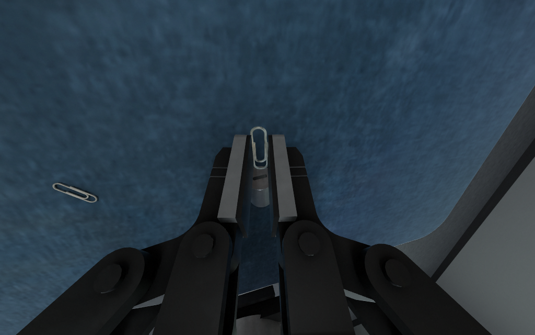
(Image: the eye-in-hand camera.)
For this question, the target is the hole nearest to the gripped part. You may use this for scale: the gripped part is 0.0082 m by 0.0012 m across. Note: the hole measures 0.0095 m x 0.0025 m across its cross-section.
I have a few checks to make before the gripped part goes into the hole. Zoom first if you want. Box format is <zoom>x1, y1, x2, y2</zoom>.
<zoom>210, 120, 310, 220</zoom>
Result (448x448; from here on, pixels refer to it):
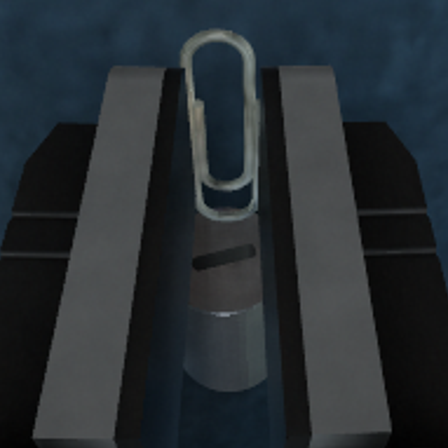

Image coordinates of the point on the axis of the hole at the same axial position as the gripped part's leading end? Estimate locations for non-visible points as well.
(219, 190)

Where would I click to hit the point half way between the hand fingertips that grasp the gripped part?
(223, 182)

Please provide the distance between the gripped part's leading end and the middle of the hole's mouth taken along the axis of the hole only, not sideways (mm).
15.5 mm

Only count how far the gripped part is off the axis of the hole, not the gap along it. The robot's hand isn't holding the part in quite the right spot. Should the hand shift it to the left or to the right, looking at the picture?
It should shift it to the left.

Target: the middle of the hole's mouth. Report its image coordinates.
(224, 257)

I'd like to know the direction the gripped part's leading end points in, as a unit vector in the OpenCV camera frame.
[-0.01, 0.61, 0.79]

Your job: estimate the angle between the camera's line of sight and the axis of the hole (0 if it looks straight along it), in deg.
33 deg

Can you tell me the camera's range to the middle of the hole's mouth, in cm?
10.2 cm

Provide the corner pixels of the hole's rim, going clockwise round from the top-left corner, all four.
(190, 258), (253, 242), (258, 256), (194, 272)

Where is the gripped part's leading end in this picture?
(228, 219)

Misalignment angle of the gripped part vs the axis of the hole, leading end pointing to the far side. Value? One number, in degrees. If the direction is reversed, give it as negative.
-1

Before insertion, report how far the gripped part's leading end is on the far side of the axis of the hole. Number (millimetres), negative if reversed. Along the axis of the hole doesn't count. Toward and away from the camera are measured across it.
-4.7

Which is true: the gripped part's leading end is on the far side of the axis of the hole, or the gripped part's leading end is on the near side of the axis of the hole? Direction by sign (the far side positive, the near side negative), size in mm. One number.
-4.7

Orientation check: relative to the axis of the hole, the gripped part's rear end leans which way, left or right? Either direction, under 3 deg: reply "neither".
neither

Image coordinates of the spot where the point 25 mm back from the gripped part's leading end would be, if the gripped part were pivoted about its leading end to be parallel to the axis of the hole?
(219, 63)

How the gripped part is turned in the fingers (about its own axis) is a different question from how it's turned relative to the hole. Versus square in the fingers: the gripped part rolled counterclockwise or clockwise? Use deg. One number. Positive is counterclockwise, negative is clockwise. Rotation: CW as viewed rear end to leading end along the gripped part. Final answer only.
1

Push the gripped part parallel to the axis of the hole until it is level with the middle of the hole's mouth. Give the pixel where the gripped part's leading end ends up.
(232, 284)

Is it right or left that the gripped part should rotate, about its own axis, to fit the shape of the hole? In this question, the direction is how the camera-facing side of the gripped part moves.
Right

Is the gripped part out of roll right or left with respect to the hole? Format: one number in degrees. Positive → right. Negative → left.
-15
